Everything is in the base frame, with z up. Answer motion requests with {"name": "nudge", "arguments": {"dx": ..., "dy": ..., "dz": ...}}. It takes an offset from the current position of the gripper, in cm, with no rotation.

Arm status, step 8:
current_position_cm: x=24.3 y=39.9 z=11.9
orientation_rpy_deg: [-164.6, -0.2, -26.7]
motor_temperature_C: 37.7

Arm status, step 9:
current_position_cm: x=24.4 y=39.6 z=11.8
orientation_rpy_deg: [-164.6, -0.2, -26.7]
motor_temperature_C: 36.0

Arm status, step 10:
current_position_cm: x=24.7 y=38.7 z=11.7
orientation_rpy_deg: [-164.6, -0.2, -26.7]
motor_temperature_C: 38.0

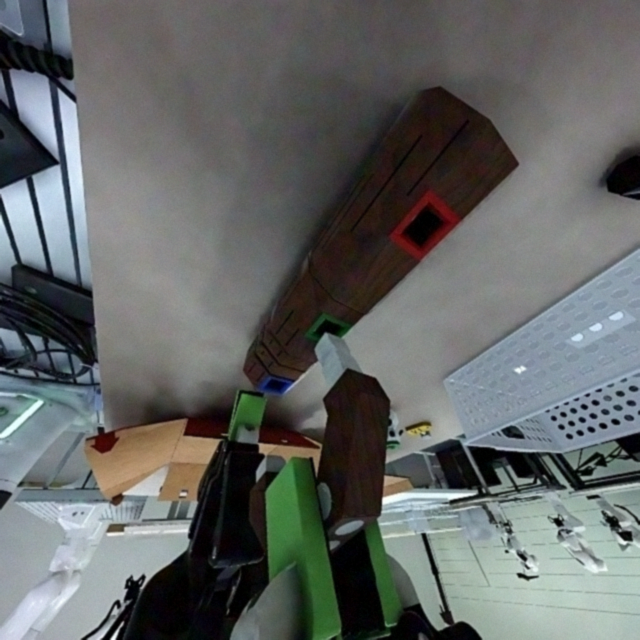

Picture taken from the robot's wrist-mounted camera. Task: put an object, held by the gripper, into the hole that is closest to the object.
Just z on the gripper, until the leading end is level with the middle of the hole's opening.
{"name": "nudge", "arguments": {"dx": 0.0, "dy": 0.0, "dz": -1.0}}
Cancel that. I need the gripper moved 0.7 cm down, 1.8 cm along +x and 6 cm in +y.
{"name": "nudge", "arguments": {"dx": 1.8, "dy": 6.0, "dz": -0.7}}
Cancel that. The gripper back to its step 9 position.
{"name": "nudge", "arguments": {"dx": -0.3, "dy": 0.9, "dz": 0.1}}
